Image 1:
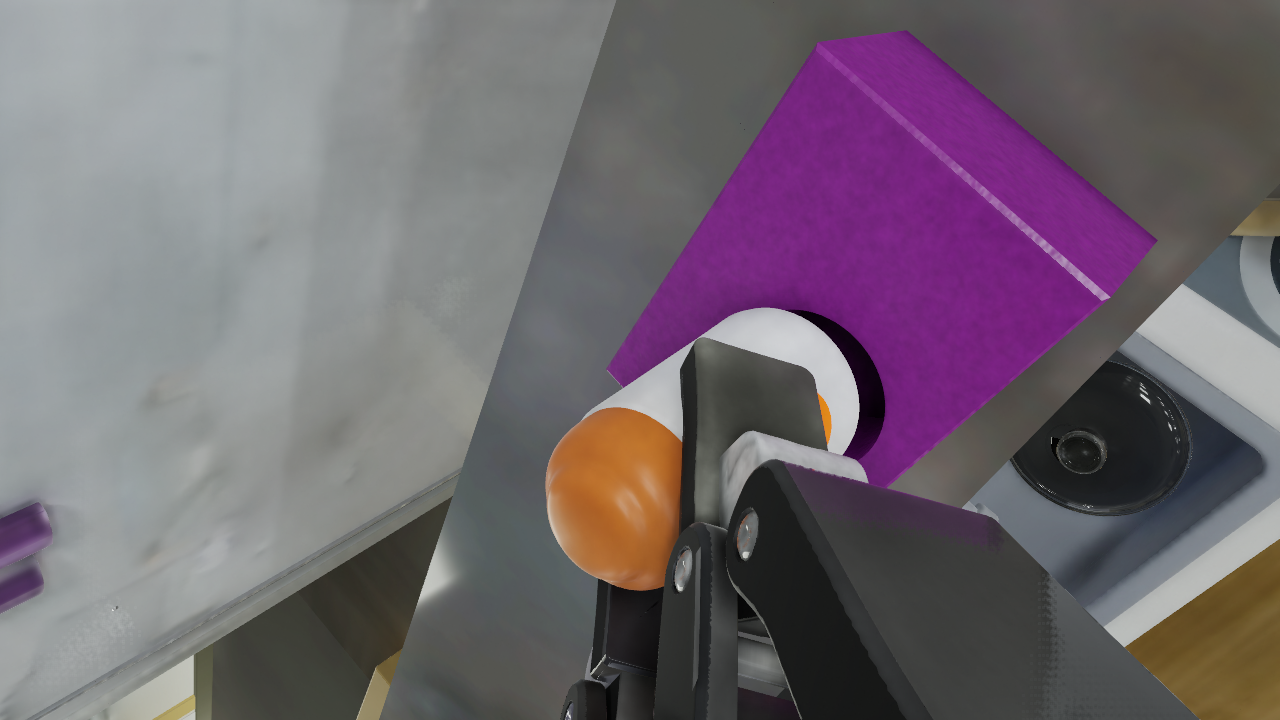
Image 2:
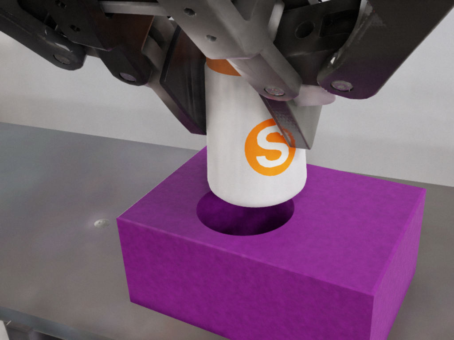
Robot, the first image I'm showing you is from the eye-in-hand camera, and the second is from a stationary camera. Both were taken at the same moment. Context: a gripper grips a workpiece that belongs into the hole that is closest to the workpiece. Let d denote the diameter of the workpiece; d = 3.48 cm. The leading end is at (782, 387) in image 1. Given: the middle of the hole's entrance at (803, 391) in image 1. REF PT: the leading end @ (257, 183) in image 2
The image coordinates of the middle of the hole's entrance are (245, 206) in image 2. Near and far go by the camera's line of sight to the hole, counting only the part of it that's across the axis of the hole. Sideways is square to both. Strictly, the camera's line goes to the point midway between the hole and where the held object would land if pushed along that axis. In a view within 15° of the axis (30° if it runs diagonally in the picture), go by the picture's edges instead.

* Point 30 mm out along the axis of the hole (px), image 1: (724, 449)
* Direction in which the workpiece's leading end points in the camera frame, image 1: [0.61, -0.34, 0.71]
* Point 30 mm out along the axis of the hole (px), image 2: (242, 132)
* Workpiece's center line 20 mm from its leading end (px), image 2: (255, 133)
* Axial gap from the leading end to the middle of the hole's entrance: 9.3 mm
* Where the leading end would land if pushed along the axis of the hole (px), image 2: (257, 205)
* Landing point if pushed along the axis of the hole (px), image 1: (805, 371)

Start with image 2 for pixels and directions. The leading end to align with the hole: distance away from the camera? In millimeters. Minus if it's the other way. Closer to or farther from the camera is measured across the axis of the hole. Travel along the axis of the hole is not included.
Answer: -0.4

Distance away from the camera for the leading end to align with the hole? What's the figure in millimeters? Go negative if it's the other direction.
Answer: -0.4

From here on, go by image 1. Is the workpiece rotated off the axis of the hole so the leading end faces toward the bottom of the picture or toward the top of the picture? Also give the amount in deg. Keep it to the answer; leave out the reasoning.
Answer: 1° up
